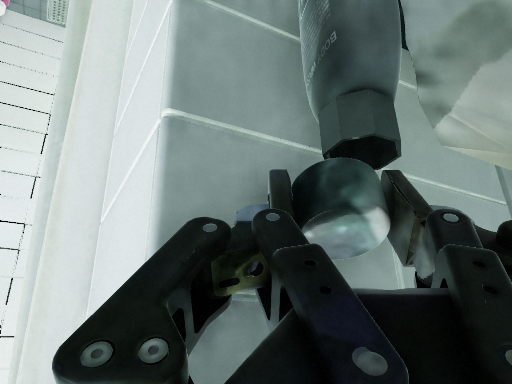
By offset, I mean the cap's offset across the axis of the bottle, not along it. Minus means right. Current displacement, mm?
13 mm
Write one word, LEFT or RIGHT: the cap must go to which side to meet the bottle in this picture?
RIGHT
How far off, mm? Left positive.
13 mm
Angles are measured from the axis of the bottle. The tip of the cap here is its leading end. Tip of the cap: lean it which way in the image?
Right
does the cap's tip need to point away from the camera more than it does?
no
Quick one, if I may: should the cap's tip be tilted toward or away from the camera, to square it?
Toward
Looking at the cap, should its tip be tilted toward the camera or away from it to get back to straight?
toward
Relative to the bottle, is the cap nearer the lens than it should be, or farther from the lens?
Farther
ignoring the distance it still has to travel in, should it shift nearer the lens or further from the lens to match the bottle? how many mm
nearer the lens, 7 mm
